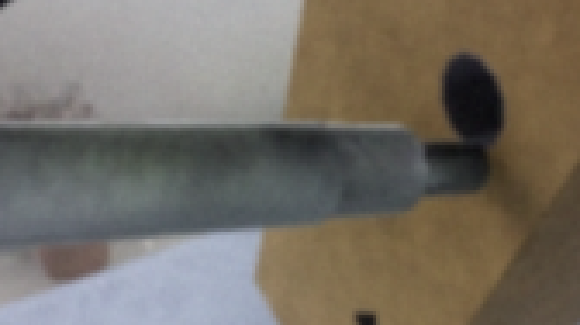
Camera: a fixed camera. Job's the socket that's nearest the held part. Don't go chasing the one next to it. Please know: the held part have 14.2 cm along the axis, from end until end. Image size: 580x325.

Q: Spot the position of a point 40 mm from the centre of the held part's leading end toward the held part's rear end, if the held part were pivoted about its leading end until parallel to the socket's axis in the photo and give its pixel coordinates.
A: (109, 292)
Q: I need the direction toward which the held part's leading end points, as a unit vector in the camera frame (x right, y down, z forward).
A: [0.80, -0.03, 0.60]
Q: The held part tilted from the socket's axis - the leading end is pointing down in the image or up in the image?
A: Down
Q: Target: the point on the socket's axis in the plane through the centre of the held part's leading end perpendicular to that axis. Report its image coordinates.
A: (460, 105)
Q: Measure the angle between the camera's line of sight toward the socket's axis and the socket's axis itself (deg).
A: 54°
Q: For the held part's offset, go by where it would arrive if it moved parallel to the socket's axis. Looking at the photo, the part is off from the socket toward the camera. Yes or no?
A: No
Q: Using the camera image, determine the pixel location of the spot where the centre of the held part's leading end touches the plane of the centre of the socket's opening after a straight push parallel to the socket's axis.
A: (481, 163)
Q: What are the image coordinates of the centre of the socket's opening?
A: (471, 102)
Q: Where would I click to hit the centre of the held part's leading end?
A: (470, 167)
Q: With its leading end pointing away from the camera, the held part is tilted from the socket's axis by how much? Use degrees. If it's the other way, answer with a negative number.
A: 11
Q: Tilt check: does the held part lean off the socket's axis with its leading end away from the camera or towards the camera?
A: Away
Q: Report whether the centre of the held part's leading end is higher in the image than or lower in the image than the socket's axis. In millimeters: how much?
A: Lower, 6.9 mm
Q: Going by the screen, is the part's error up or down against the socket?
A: The error is down on the screen.
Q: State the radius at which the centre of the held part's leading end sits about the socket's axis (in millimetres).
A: 7.1 mm
